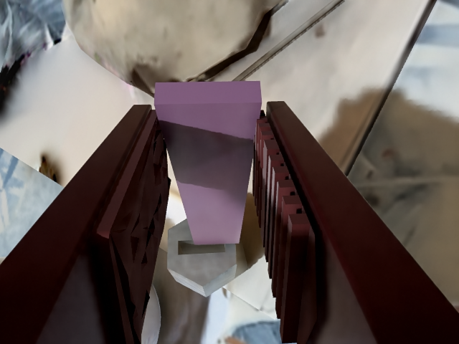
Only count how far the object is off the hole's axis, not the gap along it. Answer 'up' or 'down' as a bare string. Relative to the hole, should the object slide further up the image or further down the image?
down
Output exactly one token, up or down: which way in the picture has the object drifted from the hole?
up
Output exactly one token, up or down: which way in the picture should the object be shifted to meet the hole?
down
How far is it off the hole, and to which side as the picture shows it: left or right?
6.7 mm to the right
